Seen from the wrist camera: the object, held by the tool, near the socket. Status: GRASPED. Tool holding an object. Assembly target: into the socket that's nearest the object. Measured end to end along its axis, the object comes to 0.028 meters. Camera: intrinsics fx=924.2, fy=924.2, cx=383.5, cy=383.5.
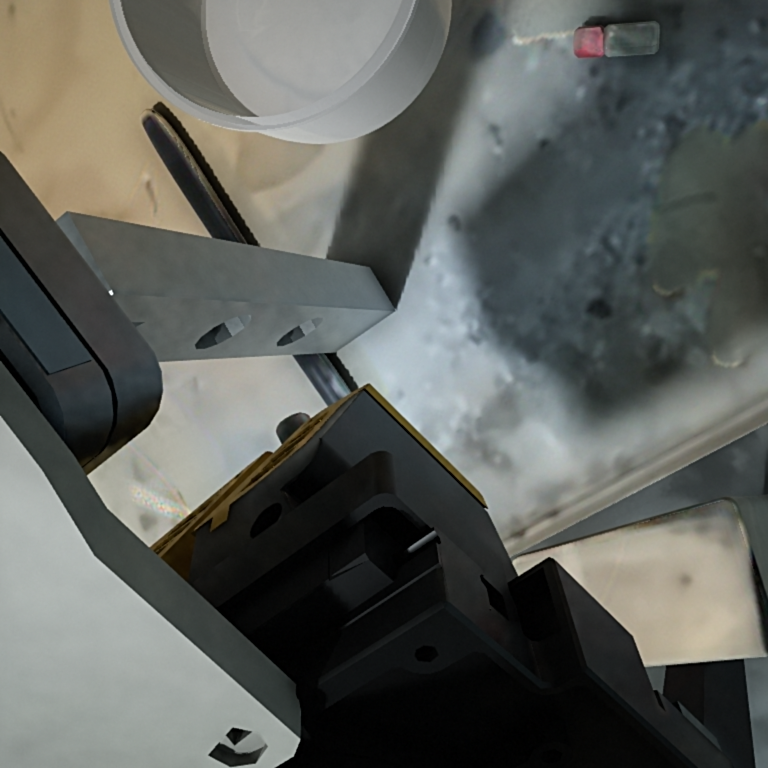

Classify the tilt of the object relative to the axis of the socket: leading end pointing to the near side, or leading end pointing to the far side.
far side
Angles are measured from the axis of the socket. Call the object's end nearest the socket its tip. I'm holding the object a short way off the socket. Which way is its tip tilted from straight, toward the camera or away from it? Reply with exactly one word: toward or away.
away
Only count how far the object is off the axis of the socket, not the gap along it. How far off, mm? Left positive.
-3.0 mm
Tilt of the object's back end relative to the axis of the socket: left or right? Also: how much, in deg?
2° left
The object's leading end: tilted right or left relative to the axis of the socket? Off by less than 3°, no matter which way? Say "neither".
neither
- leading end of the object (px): (290, 421)
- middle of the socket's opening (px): (223, 332)
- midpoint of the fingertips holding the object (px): (305, 448)
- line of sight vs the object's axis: 70°
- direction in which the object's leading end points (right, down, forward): [-0.48, -0.82, 0.33]
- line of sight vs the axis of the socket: 75°
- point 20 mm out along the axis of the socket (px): (267, 408)
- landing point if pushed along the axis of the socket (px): (234, 325)
